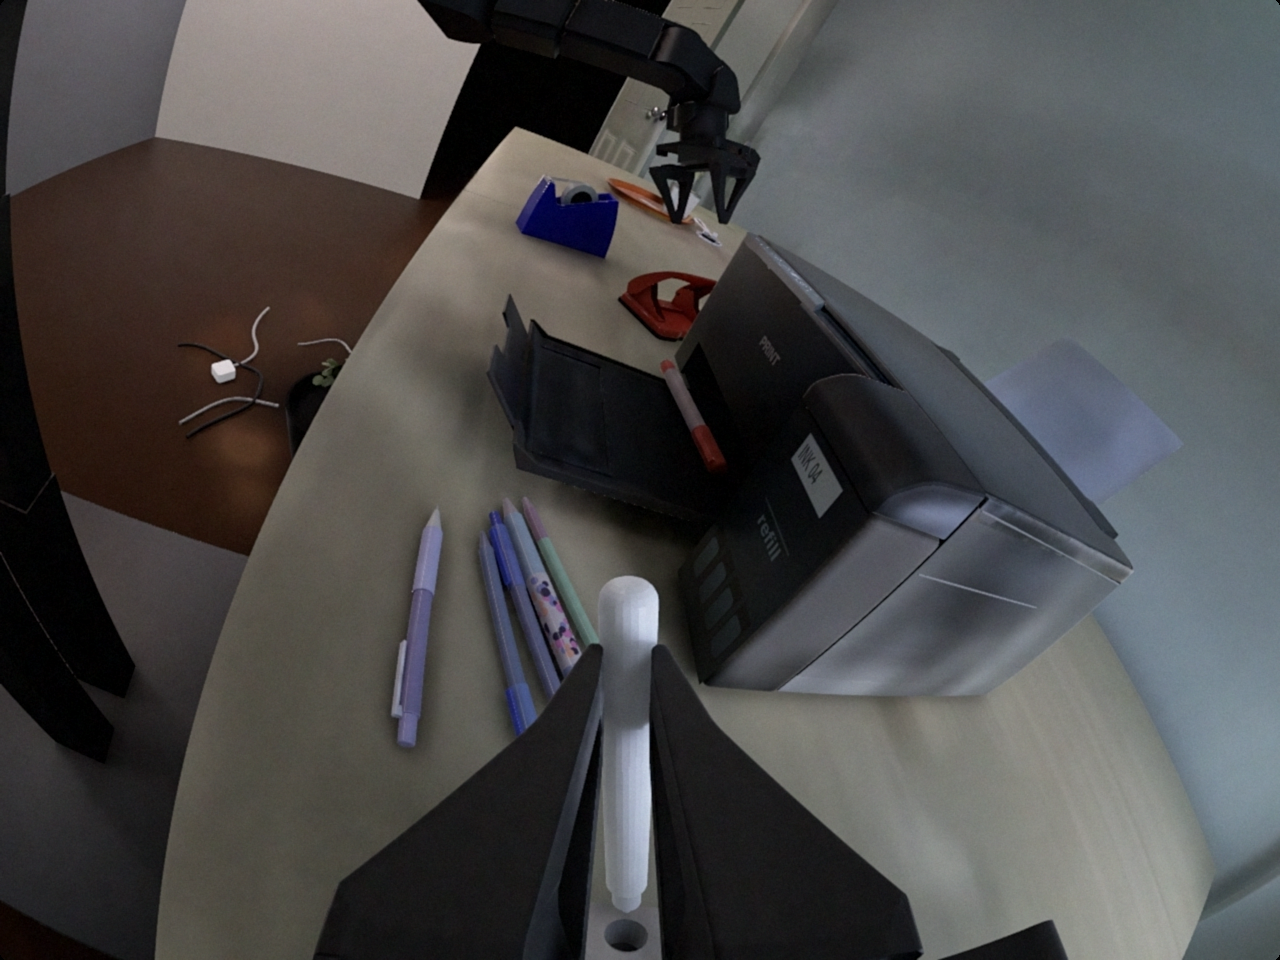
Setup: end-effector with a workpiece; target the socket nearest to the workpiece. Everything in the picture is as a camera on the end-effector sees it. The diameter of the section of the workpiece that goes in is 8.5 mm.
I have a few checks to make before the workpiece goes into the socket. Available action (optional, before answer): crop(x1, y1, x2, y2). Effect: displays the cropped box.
crop(550, 790, 720, 960)
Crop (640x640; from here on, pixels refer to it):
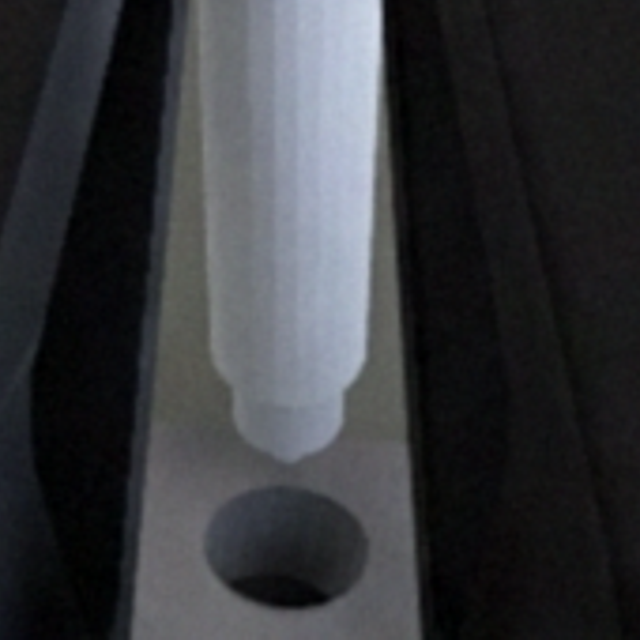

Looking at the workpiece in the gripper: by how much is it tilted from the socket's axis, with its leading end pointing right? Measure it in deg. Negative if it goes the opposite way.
4

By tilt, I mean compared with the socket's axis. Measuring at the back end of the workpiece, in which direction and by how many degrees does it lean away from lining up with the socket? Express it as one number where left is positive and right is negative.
+4°

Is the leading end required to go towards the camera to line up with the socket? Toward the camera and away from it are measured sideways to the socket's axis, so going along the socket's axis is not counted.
Yes

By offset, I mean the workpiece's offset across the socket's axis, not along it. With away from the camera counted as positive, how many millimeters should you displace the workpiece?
-9.0 mm

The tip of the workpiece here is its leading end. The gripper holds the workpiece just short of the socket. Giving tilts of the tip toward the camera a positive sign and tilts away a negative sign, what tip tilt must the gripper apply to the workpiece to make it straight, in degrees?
+6°

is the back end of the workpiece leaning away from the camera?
no
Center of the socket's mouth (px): (286, 546)
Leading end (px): (288, 455)
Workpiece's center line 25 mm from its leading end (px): (288, 299)
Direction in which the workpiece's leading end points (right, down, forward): [-0.02, 0.97, 0.25]
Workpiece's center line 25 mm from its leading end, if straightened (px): (318, 276)
